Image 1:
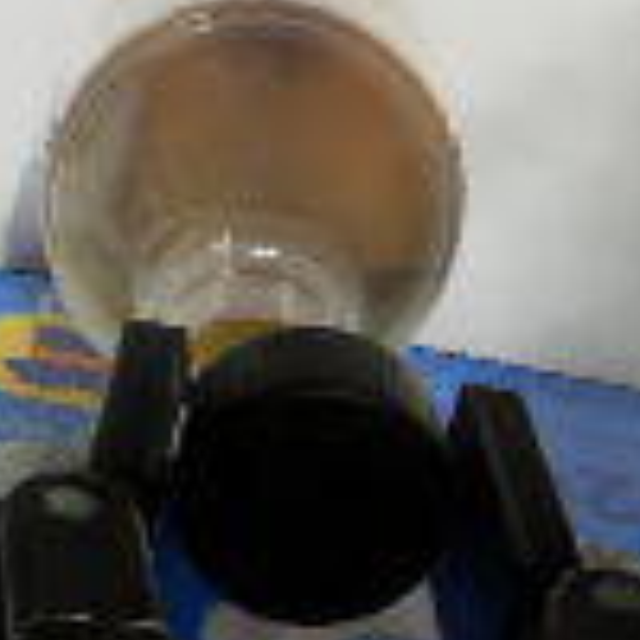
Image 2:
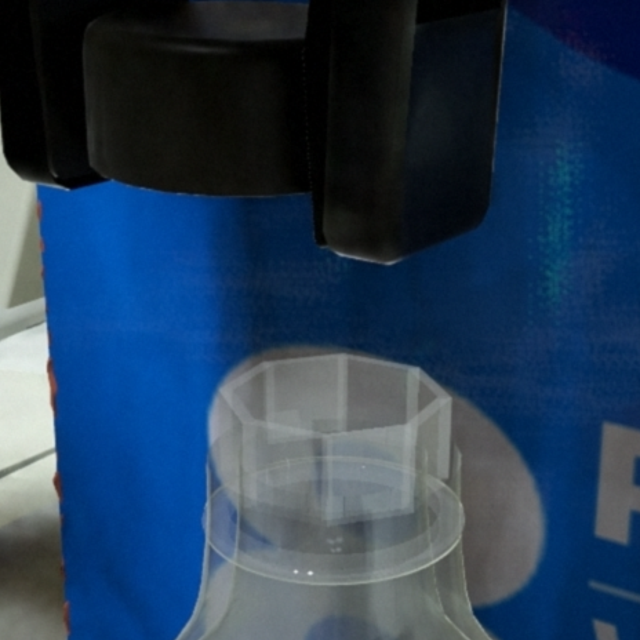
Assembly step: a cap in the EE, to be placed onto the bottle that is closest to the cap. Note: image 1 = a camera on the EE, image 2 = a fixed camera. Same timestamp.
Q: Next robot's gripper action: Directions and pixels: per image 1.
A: Move the cap 0.70 cm to the left and 0.58 cm away from the viewer. Then push it straight on.

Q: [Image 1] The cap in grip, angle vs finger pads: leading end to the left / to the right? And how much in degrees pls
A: 1 deg left
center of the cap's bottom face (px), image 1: (307, 449)
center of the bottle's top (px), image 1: (246, 393)
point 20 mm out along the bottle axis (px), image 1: (243, 471)
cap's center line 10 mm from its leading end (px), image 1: (311, 495)
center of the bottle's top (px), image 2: (335, 392)
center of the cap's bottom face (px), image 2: (248, 159)
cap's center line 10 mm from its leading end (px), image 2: (244, 54)
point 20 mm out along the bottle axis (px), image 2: (337, 209)
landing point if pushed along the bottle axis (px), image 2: (251, 400)
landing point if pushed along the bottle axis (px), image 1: (303, 351)
